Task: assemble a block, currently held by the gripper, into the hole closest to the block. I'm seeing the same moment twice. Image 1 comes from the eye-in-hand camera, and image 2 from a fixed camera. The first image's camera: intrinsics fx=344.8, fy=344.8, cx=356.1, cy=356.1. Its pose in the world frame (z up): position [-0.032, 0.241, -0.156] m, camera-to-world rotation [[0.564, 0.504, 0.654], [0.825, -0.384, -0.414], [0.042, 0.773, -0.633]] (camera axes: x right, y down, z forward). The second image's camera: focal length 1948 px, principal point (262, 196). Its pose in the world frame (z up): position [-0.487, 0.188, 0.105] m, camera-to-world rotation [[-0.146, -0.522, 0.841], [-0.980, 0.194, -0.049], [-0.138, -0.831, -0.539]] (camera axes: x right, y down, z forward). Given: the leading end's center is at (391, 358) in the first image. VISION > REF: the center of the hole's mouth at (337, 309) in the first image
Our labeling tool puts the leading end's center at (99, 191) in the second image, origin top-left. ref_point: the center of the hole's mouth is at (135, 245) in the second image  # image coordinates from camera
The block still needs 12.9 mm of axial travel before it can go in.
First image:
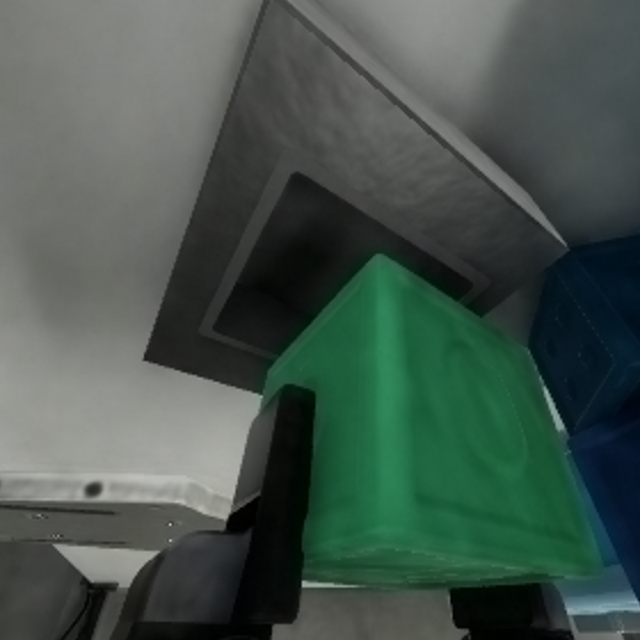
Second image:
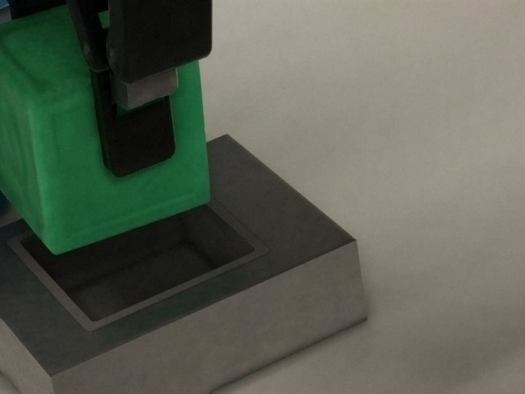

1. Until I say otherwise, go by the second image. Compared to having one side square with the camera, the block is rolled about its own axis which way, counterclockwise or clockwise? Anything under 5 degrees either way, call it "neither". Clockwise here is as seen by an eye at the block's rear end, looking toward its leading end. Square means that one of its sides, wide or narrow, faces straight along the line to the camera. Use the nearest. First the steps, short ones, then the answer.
Across its leading end, its midline runs from (20, 217) to (175, 165)
Square to the camera, that would run from (14, 202) to (183, 179)
So it's rolled about 20° counterclockwise
Answer: Counterclockwise
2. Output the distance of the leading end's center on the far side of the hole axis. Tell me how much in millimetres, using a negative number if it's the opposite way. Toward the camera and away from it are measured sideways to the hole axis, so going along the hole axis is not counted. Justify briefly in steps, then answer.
The second image: leading end at (99, 191), hole at (135, 245)
The first image: leading end at (391, 358), hole at (337, 309)
Let g be the gap along the axis, d the offset away from the second image's camera, and s the offset to the right in the second image
s ≈ -7.6 mm
In the second image it looks 19.2 mm out along the axis: 0.84 g + 0.55 d = 19.2
In the first image it looks 15.5 mm across the axis (right is positive): 0.62 d - 0.79 s = 15.5
Solving: g = 12.8 mm, d = 15.3 mm
Answer: 15.3
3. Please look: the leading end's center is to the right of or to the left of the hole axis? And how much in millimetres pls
Left, 7.6 mm
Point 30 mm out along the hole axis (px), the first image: (338, 395)
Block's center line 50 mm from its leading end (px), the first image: (401, 556)
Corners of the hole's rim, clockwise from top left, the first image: (294, 167), (477, 285), (360, 384), (210, 331)
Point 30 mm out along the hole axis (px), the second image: (118, 165)
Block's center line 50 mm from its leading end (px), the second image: (80, 52)
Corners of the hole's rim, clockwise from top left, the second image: (17, 241), (174, 175), (258, 250), (92, 323)
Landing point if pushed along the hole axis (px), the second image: (106, 224)
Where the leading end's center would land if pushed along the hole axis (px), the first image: (387, 326)
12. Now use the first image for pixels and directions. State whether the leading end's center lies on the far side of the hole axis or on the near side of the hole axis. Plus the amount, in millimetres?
Far side, 9.0 mm
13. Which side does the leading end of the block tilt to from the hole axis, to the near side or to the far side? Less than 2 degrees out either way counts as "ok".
ok
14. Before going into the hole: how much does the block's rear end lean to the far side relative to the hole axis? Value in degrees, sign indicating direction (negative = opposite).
1
